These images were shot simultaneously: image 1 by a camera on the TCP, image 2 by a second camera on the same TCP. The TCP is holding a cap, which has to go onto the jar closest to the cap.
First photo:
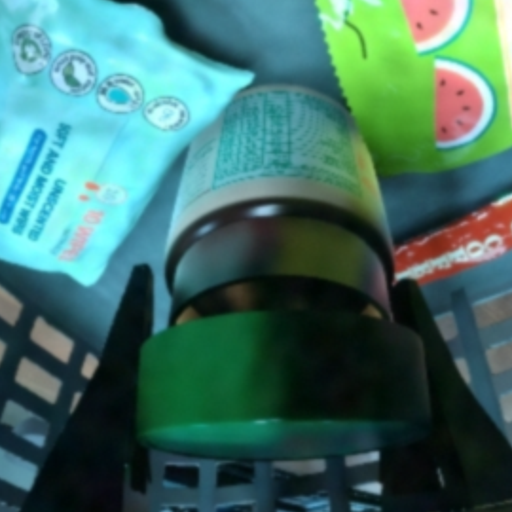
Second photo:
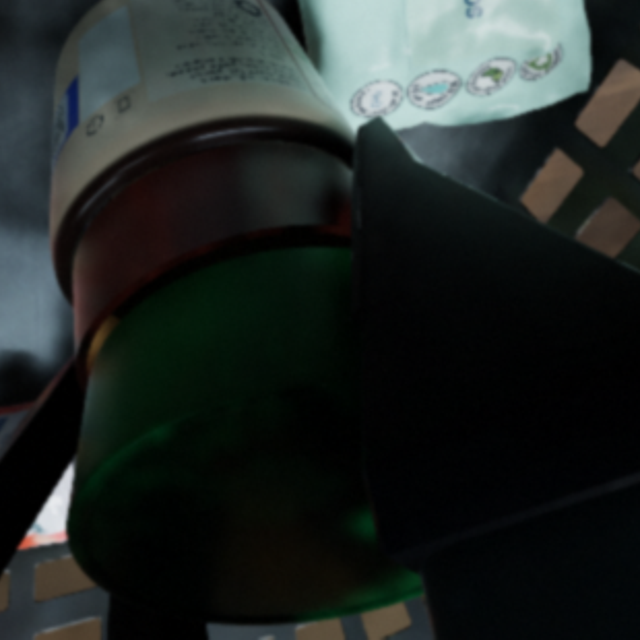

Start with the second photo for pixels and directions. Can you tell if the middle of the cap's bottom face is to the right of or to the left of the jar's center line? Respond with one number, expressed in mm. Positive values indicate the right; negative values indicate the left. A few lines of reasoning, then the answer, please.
Leading end at (292, 392), jar at (253, 340)
Gap along the axis ≈ 8.5 mm
Pushed straight on, it lands at (278, 346)
Its miss has a component of 21.9 px to the right
Scale that way ≈ 5.68 px/mm
Offset = 21.9 / 5.68 = 3.9 mm
Final answer: 3.9
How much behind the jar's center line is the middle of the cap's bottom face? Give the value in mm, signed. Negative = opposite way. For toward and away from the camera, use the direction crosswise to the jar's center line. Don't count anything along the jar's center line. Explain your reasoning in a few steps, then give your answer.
The second photo: leading end at (292, 392), jar at (253, 340)
The first photo: leading end at (281, 363), jar at (280, 347)
Let g be the gap along the axis, d the offset away from the second photo's camera, and s the offset to the right in the second photo
s ≈ 3.8 mm
In the second photo it looks 9.8 mm out along the axis: 0.88 g + 0.47 d - 0.01 s = 9.8
In the first photo it looks 3.8 mm out along the axis: 0.85 g - 0.41 d - 0.33 s = 3.8
Solving: g = 8.4 mm, d = 5.1 mm
Final answer: 5.1
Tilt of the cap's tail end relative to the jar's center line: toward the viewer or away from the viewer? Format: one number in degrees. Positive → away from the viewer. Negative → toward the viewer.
-10
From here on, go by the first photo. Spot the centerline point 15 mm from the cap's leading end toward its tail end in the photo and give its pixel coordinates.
(283, 424)
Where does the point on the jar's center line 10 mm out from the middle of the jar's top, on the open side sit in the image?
(281, 381)
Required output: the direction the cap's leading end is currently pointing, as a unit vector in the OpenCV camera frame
[-0.05, -0.83, 0.56]
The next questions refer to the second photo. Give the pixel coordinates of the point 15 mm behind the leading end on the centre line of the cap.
(306, 487)
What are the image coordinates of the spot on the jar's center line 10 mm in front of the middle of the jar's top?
(269, 396)
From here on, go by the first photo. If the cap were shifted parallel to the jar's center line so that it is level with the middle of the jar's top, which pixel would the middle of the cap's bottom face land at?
(281, 333)
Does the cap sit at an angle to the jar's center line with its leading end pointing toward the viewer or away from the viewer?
Toward
